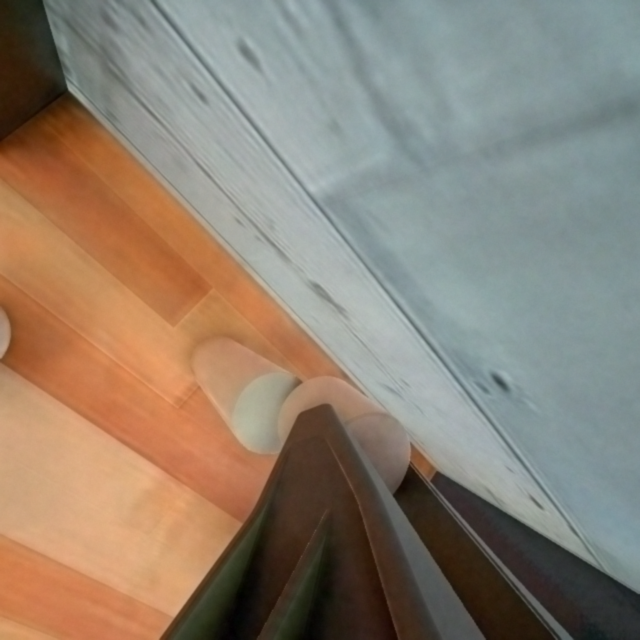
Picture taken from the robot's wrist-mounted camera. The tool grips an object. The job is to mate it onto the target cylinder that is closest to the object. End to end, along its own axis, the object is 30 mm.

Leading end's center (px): (320, 418)
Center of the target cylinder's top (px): (274, 413)
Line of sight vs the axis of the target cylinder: 28 deg
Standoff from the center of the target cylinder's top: 15.1 mm
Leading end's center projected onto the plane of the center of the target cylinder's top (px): (301, 405)

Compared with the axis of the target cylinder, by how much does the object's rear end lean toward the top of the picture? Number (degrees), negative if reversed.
-5

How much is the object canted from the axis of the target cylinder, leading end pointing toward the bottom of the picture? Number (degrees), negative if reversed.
-5

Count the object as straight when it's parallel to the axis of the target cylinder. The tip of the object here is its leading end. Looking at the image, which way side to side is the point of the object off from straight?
Right

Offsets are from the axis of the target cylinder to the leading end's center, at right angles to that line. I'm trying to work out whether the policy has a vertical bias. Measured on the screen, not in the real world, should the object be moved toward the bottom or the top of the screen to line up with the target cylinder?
Bottom

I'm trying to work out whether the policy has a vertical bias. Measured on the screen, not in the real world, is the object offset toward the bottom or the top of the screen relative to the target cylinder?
Top
